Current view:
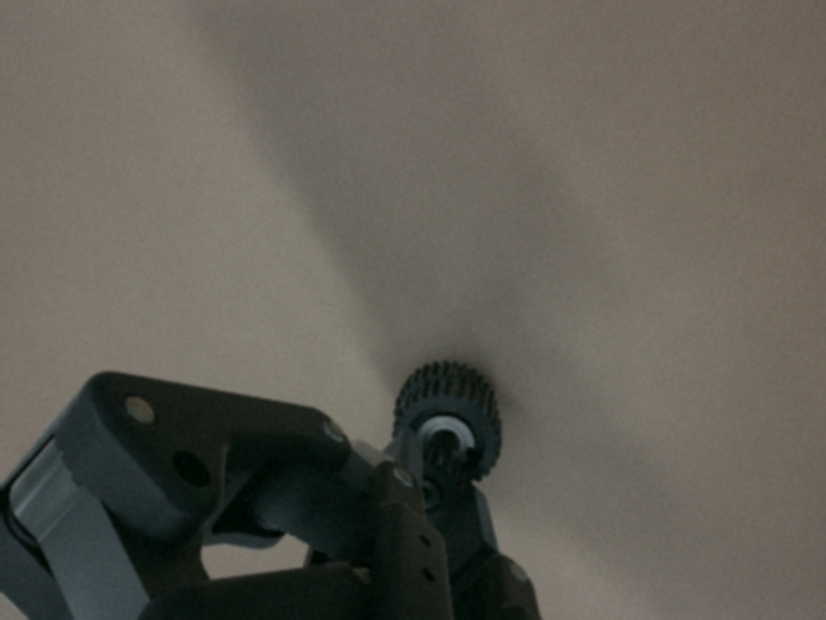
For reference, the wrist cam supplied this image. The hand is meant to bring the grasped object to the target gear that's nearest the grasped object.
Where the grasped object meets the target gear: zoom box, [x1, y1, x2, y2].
[290, 280, 590, 580]
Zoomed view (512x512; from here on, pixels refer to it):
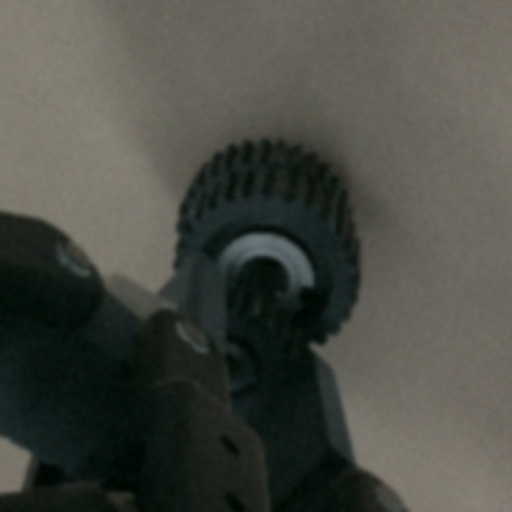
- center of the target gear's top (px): [264, 277]
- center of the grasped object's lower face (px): [236, 334]
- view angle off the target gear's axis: 30°
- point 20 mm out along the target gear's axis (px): [249, 341]
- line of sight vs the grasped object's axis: 33°
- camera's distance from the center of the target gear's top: 17.5 cm
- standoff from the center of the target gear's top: 2.8 mm
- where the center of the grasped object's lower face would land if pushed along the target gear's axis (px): [238, 326]

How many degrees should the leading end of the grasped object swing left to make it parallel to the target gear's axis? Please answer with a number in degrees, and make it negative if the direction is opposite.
0

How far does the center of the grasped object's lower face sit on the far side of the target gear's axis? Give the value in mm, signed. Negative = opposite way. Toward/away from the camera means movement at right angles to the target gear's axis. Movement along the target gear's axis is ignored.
+10.6

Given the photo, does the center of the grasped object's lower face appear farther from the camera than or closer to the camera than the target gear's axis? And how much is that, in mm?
farther, 10.6 mm
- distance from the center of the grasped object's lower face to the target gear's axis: 10.9 mm
